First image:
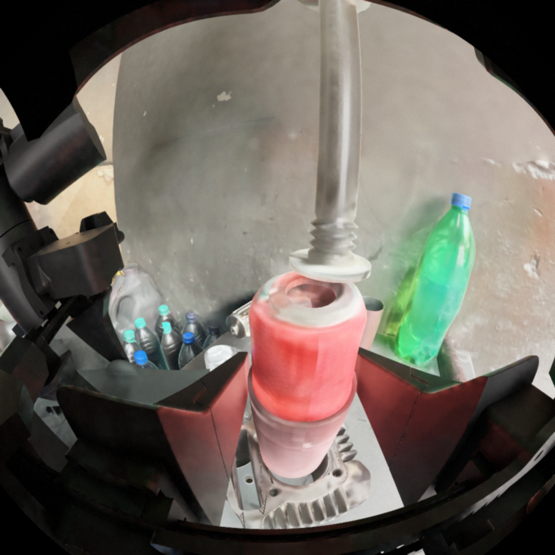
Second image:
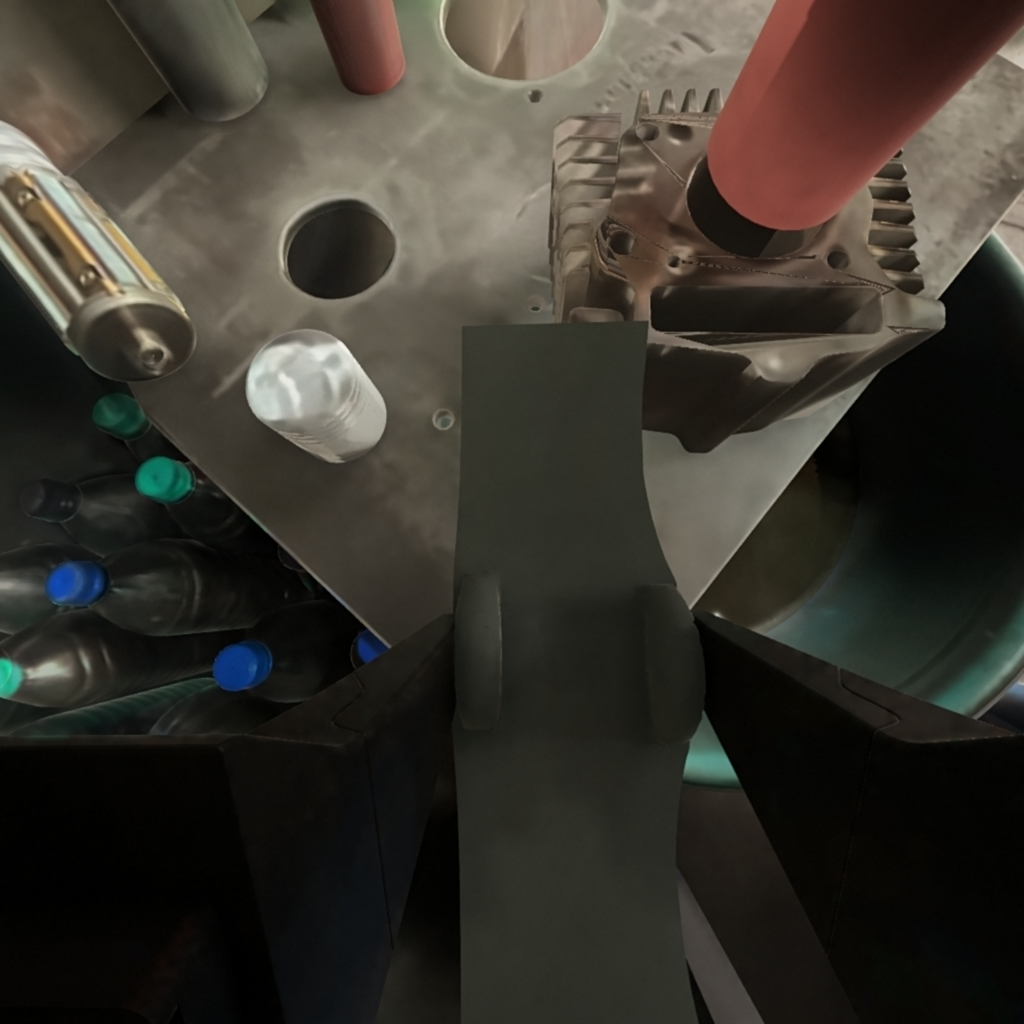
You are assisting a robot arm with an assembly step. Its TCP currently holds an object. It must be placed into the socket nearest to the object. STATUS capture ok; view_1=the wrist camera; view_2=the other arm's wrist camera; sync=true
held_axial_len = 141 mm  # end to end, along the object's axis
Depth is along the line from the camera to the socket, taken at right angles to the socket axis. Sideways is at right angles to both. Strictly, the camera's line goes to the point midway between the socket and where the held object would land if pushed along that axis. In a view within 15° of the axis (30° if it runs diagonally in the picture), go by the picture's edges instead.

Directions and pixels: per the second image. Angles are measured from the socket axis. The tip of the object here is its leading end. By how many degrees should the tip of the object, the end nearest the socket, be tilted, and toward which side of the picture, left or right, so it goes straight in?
6° to the right
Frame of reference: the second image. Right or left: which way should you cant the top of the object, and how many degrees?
Left, 6 degrees
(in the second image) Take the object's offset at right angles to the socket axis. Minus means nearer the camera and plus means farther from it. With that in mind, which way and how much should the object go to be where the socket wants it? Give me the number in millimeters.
+6 mm
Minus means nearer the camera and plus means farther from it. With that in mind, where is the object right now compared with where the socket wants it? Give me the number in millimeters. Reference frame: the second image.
-6 mm
